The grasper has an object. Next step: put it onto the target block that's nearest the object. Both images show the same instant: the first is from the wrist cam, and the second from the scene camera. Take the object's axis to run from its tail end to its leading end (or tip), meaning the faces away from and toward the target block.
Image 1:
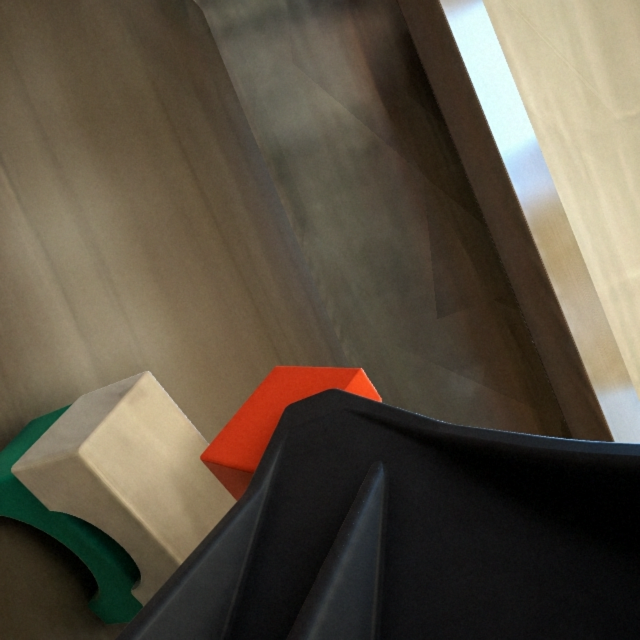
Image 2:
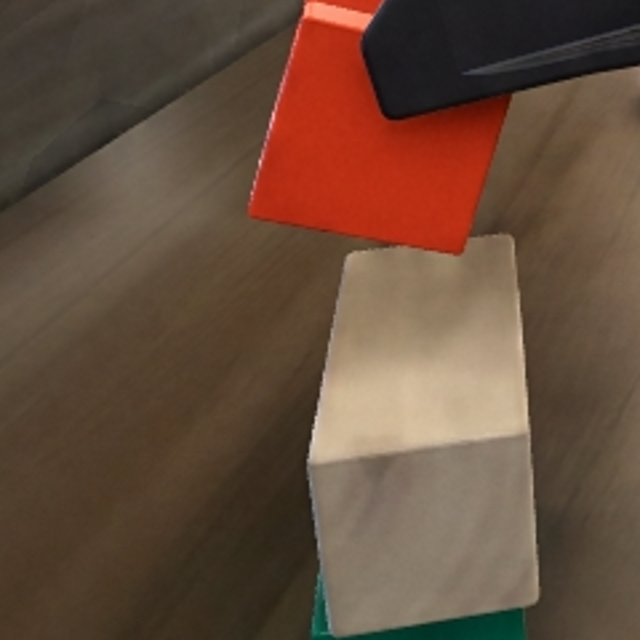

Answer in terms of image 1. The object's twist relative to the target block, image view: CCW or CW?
CCW

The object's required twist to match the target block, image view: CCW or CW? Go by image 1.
CW

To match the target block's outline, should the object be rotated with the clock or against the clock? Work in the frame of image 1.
with

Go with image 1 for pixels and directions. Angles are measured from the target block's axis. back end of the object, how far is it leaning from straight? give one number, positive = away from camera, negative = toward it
-14°

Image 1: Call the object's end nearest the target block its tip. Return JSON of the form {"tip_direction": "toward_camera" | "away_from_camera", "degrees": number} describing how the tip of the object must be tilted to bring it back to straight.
{"tip_direction": "toward_camera", "degrees": 14}

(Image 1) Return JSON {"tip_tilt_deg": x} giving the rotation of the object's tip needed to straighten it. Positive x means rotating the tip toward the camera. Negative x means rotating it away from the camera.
{"tip_tilt_deg": 14}

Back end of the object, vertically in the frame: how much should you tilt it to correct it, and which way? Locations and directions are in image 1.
16°, up

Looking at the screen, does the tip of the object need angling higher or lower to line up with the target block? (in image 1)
Lower

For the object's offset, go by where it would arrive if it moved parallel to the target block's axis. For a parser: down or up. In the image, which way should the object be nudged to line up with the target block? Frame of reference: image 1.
up

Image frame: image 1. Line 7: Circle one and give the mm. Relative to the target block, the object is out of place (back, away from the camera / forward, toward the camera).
Back, away from the camera, 14.5 mm

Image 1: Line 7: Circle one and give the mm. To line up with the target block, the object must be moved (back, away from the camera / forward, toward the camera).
Forward, toward the camera, 14.5 mm

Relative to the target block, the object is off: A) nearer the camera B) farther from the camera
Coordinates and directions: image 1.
B
